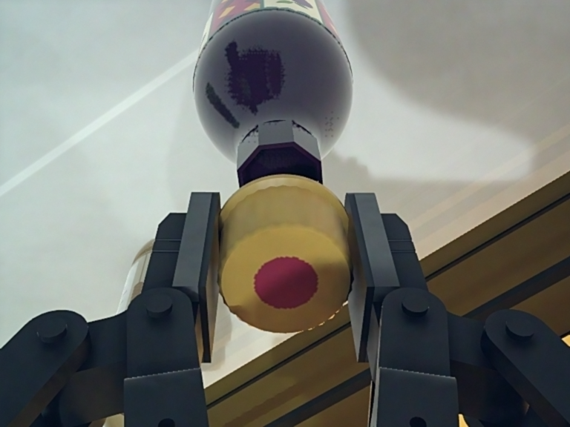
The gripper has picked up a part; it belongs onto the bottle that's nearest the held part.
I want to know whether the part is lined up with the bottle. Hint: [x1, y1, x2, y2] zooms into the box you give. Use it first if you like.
[150, 100, 410, 360]
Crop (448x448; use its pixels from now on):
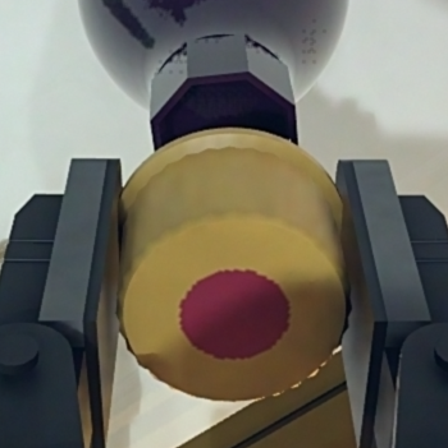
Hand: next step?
Shift the part 2.5 mm farther from the camera. Then slide it straight on.
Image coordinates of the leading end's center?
(229, 232)
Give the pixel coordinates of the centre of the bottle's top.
(225, 140)
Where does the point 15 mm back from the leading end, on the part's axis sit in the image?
(233, 293)
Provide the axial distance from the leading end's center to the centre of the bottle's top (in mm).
32.9 mm
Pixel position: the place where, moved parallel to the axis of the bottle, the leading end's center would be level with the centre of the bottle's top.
(223, 127)
